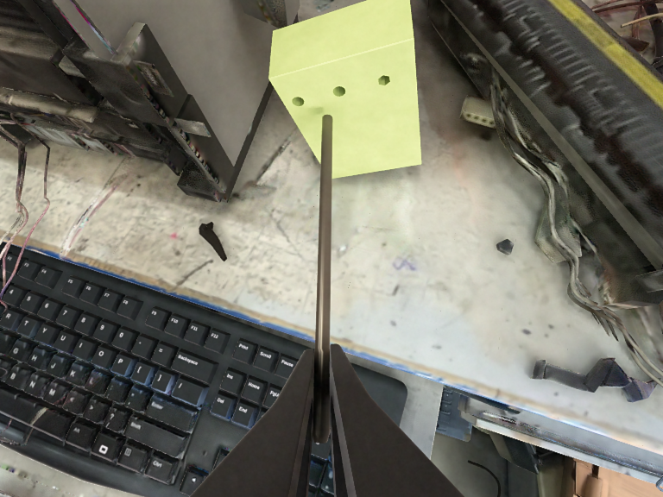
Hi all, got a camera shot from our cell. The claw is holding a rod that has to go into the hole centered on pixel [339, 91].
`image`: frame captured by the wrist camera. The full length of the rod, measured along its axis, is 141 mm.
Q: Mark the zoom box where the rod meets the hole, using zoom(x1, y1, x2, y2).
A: zoom(270, 80, 380, 190)
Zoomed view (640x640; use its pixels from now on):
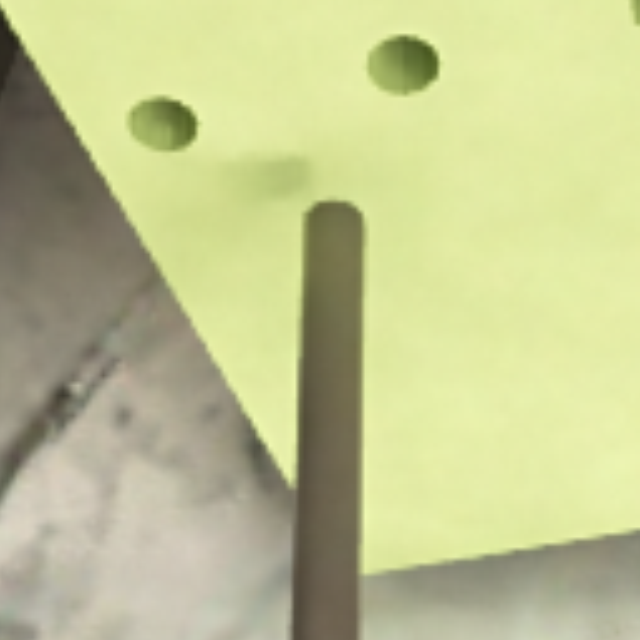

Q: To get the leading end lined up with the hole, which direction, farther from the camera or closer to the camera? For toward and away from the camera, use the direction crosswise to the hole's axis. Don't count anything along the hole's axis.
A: Closer

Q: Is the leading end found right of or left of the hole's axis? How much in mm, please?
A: Left, 6 mm

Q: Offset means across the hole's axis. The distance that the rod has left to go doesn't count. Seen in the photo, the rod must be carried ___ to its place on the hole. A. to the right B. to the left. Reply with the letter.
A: A

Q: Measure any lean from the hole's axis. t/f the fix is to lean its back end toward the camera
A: false

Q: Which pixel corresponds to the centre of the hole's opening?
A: (403, 65)

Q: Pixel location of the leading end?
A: (334, 223)

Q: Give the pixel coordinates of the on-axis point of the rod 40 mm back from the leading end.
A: (325, 612)

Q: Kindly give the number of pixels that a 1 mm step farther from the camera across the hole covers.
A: 9.6

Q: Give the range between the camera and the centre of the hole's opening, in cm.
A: 16.7 cm

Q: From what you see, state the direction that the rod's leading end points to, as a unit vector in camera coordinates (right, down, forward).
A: [0.01, -0.92, 0.38]

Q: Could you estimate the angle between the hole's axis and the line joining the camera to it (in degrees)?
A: 45°

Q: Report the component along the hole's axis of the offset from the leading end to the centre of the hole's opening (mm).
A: 8 mm

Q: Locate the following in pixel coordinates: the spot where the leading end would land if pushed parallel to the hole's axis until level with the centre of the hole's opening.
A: (334, 152)

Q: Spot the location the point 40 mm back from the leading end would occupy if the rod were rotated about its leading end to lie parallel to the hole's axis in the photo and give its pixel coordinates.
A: (329, 632)
